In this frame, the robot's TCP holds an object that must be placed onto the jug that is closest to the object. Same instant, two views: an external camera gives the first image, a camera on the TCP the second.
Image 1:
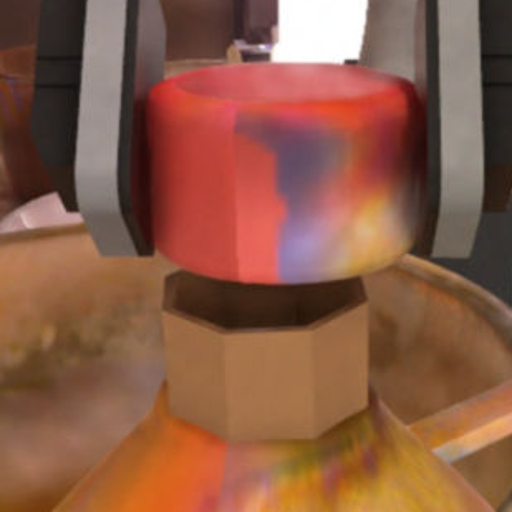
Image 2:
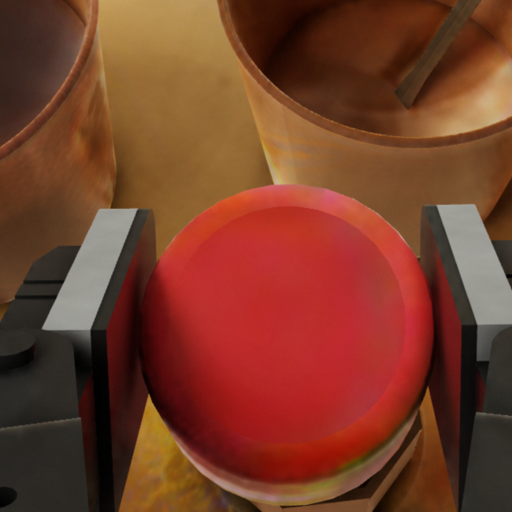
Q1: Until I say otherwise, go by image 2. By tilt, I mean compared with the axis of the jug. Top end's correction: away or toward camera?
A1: away

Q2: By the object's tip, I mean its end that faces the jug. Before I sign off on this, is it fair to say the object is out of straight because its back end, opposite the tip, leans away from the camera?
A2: No

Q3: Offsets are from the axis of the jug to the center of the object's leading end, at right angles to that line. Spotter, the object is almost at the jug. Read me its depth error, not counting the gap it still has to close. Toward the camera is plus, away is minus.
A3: -2 mm

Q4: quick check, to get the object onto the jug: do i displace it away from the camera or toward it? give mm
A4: toward the camera, 2 mm

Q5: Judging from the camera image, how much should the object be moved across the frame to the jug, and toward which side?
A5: 3 mm toward the right

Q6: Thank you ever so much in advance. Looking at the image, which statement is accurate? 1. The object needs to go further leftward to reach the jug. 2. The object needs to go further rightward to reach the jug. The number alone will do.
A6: 2
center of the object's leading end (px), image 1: (285, 242)
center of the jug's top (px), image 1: (263, 287)
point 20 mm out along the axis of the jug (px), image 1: (259, 150)
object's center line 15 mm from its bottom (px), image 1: (283, 133)
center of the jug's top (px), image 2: (315, 395)
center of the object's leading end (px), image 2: (290, 362)
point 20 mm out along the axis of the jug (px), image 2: (315, 349)
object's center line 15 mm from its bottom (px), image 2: (288, 333)
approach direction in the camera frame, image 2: [0.00, 0.56, 0.83]
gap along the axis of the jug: 8 mm
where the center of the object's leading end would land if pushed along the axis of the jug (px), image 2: (290, 379)
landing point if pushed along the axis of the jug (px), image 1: (286, 294)
